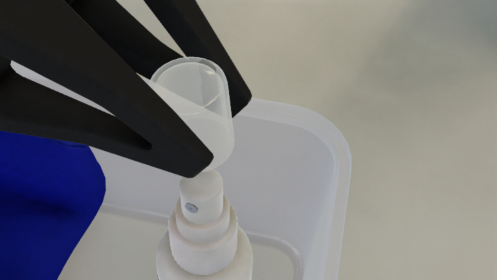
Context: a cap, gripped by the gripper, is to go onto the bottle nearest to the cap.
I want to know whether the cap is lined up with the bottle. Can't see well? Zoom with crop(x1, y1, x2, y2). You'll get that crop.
crop(110, 50, 310, 250)
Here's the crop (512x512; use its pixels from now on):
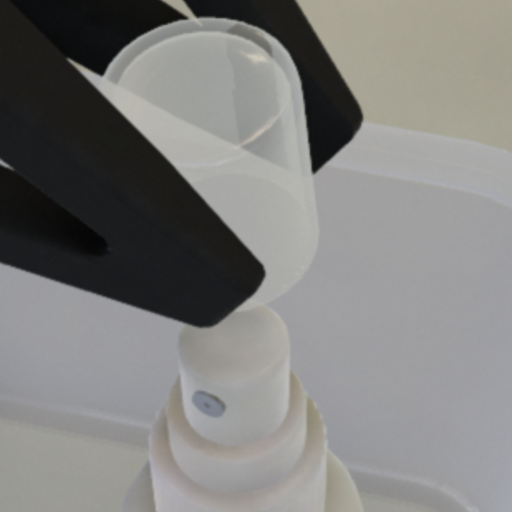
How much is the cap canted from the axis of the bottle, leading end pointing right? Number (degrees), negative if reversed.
5
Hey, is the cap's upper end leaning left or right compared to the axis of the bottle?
Left
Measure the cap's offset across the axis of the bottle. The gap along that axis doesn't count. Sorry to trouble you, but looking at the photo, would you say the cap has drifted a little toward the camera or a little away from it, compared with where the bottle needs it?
away
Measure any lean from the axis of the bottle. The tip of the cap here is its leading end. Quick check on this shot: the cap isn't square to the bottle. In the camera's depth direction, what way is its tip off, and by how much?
Away from the camera, 3°
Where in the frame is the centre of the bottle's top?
(233, 338)
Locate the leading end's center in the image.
(227, 239)
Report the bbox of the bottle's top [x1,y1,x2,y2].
[178, 294, 287, 383]
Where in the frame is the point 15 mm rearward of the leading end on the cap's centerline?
(211, 158)
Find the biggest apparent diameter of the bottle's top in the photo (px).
110
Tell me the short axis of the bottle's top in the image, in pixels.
88
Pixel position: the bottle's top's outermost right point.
(289, 335)
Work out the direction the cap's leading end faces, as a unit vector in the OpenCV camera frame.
[0.05, 0.60, 0.80]
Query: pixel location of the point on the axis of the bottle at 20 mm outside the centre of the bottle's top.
(228, 232)
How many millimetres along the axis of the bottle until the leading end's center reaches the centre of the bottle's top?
12 mm
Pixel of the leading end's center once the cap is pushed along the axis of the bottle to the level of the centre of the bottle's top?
(230, 303)
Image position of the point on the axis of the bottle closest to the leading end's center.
(230, 274)
